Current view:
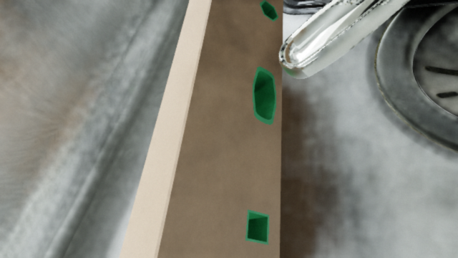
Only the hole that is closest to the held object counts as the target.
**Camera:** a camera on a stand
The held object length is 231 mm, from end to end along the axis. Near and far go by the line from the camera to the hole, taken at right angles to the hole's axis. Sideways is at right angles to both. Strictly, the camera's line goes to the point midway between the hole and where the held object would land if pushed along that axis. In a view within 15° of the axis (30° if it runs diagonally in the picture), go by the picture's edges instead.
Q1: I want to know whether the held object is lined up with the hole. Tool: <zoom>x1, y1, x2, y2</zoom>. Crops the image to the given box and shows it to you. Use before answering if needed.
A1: <zoom>220, 0, 390, 170</zoom>
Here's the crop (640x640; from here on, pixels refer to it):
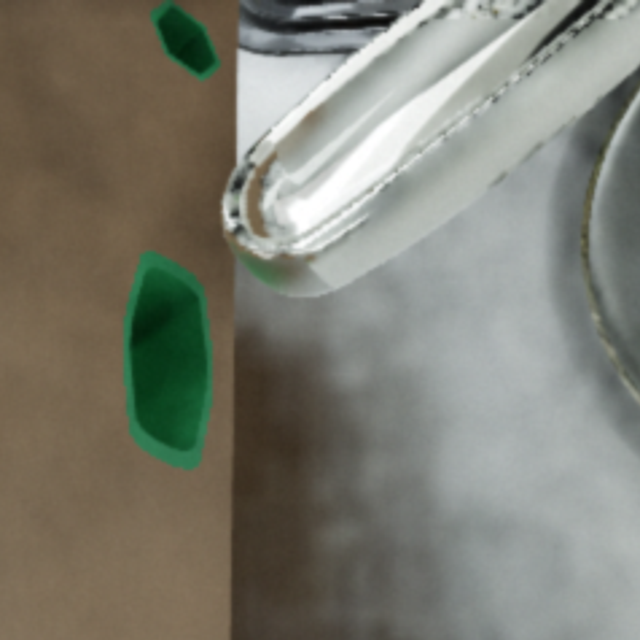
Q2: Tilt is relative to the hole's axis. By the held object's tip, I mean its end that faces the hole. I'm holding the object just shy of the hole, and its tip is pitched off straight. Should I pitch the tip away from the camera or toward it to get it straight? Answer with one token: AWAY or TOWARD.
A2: AWAY
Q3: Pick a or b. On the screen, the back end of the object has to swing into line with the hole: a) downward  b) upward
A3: a
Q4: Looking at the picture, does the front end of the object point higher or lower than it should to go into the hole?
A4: lower
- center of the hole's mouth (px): (169, 356)
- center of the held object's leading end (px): (239, 254)
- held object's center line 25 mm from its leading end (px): (481, 69)
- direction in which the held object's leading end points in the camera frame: [-0.70, 0.49, 0.53]
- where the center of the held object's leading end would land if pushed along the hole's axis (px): (152, 317)
